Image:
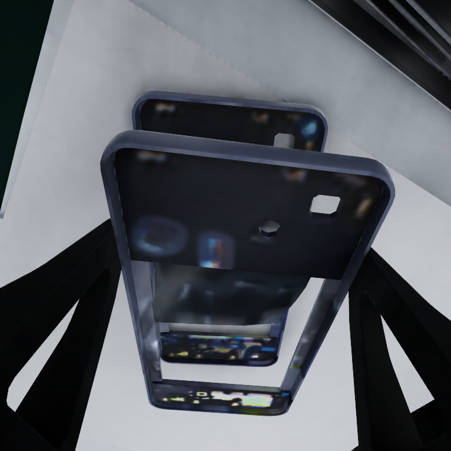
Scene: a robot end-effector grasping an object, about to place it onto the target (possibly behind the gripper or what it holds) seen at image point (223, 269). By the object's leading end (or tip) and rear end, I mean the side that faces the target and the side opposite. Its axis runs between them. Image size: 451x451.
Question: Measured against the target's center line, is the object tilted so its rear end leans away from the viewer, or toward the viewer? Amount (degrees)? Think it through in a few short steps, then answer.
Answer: If it were straight, the object would be seen about 48° from end-on
It's seen about 56° from end-on
Its rear end leans 56 - 48 = 8° away from the viewer, so its leading end points toward the viewer
Answer: away, 8 degrees
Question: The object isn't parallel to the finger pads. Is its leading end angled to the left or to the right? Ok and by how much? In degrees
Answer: 0 degrees
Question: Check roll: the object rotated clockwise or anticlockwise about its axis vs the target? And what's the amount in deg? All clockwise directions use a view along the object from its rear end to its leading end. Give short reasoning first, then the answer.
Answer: Across its leading end, its midline runs from (137, 314) to (320, 329)
Matched to the target, that would run from (137, 315) to (320, 327)
So it's rolled about 2° clockwise
Answer: clockwise, 2 degrees
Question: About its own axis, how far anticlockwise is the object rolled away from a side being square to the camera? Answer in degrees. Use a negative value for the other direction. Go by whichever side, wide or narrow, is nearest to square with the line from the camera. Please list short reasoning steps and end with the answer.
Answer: Across its leading end, its midline runs from (137, 314) to (320, 329)
Square to the camera, that would run from (137, 316) to (321, 327)
So it's rolled about 2° clockwise
Answer: -2
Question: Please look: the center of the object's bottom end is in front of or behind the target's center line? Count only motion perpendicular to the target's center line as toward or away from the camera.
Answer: in front
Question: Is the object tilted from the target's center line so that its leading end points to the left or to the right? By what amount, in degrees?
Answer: right, 1 degree
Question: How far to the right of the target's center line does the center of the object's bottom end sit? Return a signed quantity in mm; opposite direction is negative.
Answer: 4.7
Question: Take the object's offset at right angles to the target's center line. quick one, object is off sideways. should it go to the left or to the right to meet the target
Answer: to the left
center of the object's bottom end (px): (230, 321)
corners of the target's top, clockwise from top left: (127, 91), (333, 110), (276, 368), (157, 363)
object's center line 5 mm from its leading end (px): (229, 332)
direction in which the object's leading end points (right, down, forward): [0.02, -0.72, 0.69]
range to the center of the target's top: 18.8 cm
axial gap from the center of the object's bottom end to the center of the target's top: 40.3 mm
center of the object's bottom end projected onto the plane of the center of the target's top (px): (233, 262)
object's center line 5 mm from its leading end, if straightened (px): (230, 331)
